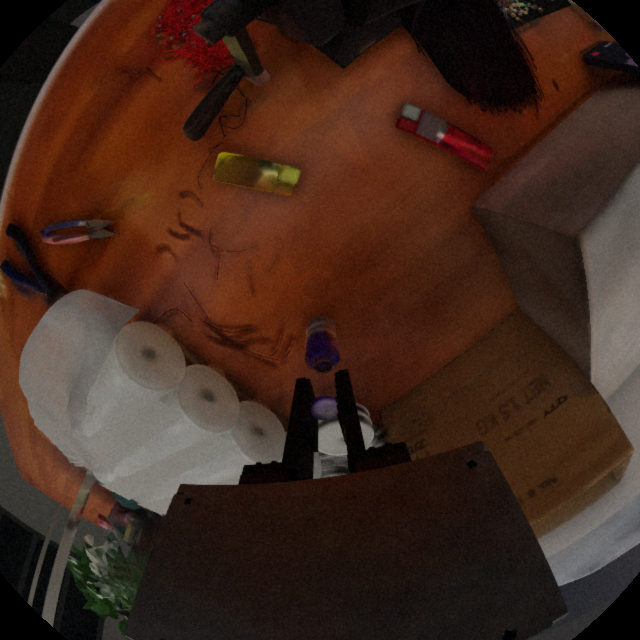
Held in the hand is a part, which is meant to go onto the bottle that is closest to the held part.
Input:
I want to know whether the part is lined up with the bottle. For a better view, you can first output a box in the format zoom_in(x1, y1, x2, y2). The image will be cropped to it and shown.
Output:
zoom_in(280, 330, 380, 430)
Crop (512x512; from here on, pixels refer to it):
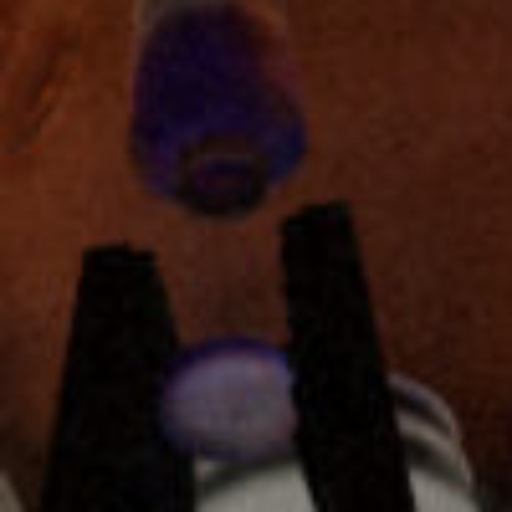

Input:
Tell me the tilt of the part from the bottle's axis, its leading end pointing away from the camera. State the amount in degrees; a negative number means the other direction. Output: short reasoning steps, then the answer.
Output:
If it were straight, the part would be seen about 49° from end-on
It's seen about 37° from end-on
Its back end leans 49 - 37 = 12° closer to the camera, so its leading end points farther from the camera
So: 12

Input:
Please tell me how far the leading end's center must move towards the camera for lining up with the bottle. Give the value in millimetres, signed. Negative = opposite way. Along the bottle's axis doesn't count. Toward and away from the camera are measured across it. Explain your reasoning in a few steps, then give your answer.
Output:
Leading end at (231, 383), bottle at (221, 188)
Gap along the axis ≈ 29.7 mm
Pushed straight on, it lands at (219, 223)
Its miss has a component of 34.6 px farther from the camera
Scale that way ≈ 5.33 px/mm
Offset = 34.6 / 5.33 = 6.5 mm
So: 6.5

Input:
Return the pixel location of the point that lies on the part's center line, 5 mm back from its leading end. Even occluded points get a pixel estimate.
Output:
(231, 407)

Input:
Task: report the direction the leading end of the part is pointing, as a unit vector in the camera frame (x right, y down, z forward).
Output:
[0.01, -0.33, 0.94]

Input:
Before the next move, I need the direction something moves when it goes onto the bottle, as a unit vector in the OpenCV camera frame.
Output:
[-0.04, -0.53, 0.85]

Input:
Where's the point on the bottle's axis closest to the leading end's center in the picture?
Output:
(233, 348)

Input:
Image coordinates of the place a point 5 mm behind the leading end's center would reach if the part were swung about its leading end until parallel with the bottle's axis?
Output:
(234, 413)
